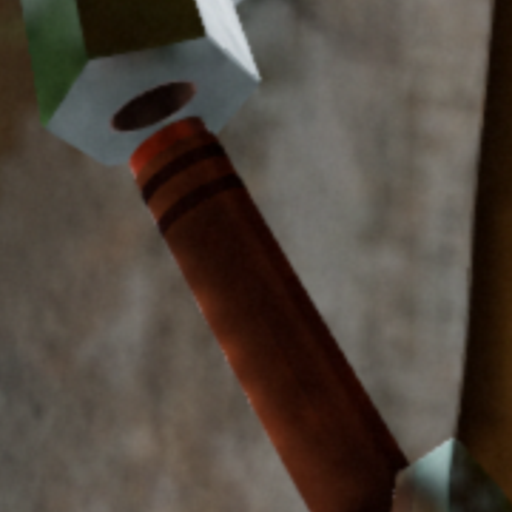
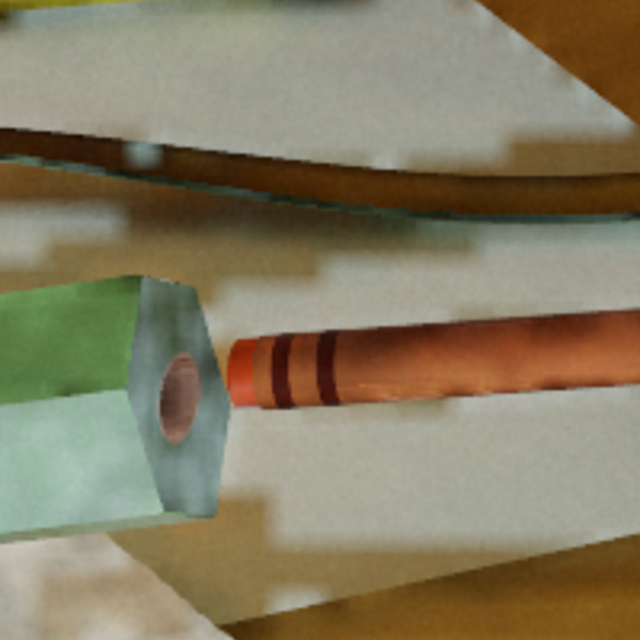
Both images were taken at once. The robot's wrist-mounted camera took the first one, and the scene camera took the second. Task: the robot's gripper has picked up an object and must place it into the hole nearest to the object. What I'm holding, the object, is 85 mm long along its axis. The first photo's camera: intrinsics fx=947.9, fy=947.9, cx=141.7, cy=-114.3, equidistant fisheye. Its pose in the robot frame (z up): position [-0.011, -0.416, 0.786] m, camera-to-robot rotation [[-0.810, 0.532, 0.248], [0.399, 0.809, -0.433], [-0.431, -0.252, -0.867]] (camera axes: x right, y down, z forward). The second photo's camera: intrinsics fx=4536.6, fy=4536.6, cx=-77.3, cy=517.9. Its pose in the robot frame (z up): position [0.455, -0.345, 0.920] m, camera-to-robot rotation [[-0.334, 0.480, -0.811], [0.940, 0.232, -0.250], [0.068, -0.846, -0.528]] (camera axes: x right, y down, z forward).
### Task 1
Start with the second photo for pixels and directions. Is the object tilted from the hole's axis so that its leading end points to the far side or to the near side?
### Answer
near side

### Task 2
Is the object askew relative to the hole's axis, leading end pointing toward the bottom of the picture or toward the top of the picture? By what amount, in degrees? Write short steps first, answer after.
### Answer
Leading end at (233, 374)
30 mm back along its center line: (507, 355)
If it were straight, that would be at (493, 339)
The difference has a component of 16.8 px toward the bottom of the picture
At about 9.33 px/mm, that's 16.8 / 9.33 = 1.8 mm
Its tail end leans asin(1.8 / 30) = 3° that way, so its leading end points toward the top of the picture
=> up, 3 degrees

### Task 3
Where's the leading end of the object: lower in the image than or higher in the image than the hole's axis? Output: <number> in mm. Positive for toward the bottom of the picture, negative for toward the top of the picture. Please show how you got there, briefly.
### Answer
Leading end at (233, 374), hole at (179, 397)
Gap along the axis ≈ 6.6 mm
Pushed straight in, it lands at (178, 382)
Its miss has a component of 15.4 px toward the top of the picture
Scale that way ≈ 9.09 px/mm
Offset = 15.4 / 9.09 = 1.7 mm
=> -1.7

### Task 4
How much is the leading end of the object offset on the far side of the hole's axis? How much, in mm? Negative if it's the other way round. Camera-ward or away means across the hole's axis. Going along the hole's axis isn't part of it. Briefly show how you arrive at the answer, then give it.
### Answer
The second photo: leading end at (233, 374), hole at (179, 397)
The first photo: leading end at (164, 139), hole at (153, 107)
Let g be the gap along the axis, d the offset away from the second photo's camera, and s the offset downward in the second photo
s ≈ -1.7 mm
In the second photo it looks 6.2 mm out along the axis: 0.93 g + 0.38 d = 6.2
In the first photo it looks 0.3 mm across the axis (right is positive): 1.0 d + 0.01 s = 0.3
Solving: g = 6.5 mm, d = 0.3 mm
=> 0.3
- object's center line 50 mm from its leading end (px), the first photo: (355, 484)
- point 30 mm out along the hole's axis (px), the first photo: (206, 307)
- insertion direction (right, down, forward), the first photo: [-0.20, -0.65, 0.73]
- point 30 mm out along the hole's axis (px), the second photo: (436, 363)
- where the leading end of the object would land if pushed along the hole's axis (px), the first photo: (153, 99)

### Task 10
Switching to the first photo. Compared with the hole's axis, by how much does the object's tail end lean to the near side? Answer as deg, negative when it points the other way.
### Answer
-3

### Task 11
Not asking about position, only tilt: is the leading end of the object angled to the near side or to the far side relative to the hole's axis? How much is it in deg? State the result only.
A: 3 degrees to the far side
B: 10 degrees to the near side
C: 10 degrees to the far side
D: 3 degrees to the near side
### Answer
D
